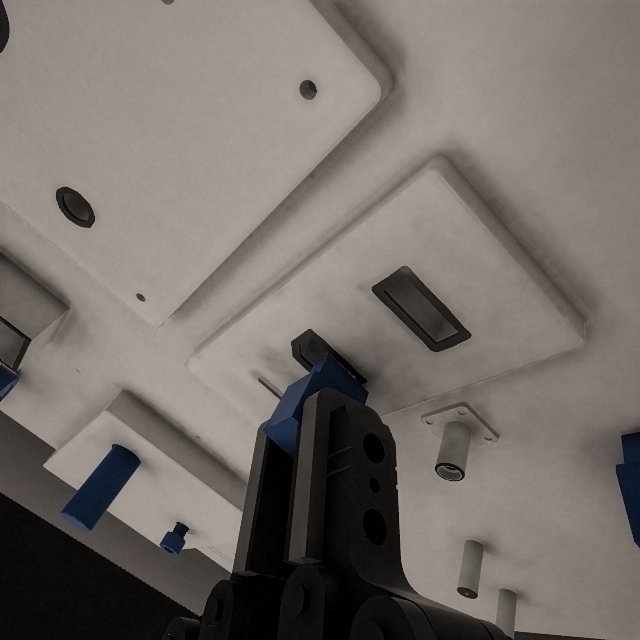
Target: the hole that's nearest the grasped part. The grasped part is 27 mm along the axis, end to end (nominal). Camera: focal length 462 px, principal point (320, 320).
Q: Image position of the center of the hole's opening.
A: (323, 363)

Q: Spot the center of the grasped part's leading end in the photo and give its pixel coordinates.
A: (340, 378)

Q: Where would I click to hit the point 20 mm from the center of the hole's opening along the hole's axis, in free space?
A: (295, 417)

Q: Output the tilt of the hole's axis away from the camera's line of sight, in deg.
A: 52.1

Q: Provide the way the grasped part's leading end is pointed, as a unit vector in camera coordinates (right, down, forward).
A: [0.32, -0.57, 0.76]

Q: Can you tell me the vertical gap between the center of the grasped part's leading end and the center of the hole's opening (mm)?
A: 2.7

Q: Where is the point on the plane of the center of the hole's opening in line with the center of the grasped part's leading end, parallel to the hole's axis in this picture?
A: (343, 371)

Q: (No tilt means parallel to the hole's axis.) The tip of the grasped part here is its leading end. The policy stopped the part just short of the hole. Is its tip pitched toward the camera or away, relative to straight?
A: Its tip is pitched away from the camera.

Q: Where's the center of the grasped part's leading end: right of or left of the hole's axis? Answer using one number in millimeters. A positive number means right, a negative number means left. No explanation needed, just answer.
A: +6.1

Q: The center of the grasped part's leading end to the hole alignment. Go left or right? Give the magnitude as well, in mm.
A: 6.1 mm left
